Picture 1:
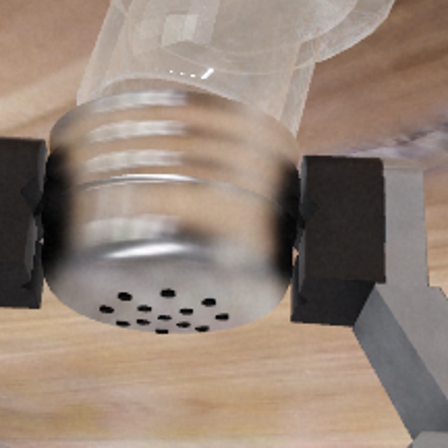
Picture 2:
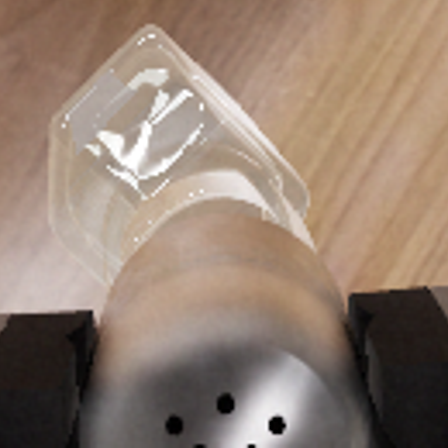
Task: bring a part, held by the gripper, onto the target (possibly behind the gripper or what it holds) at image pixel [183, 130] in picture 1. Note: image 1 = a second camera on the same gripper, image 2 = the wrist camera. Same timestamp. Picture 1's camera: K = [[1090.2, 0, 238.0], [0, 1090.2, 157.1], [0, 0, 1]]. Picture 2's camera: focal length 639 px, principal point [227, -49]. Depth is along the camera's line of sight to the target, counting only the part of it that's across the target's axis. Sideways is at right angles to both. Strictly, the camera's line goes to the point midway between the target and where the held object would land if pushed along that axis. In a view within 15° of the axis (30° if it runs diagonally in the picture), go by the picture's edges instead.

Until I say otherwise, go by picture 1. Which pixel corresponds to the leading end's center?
[174, 153]
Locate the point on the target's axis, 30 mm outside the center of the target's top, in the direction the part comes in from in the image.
[118, 336]
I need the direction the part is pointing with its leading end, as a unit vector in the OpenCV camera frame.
[0.03, -0.89, 0.45]
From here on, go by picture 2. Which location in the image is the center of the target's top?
[216, 288]
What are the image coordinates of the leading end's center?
[224, 337]
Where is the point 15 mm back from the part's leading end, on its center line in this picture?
[225, 422]
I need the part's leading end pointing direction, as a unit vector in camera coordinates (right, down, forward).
[-0.01, -0.01, 1.00]
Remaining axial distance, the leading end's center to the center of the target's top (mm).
5.4 mm
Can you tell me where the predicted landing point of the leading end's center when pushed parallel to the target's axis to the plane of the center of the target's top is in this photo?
[215, 314]
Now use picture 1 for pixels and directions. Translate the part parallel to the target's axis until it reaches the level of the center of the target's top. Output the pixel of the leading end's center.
[185, 118]
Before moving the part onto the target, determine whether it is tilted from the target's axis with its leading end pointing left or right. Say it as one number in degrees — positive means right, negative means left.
-12
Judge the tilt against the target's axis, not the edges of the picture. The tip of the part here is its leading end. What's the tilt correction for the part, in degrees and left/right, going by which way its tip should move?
12° right
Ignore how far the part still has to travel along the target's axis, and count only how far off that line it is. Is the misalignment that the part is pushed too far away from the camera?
No
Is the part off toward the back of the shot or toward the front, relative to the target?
Toward the front
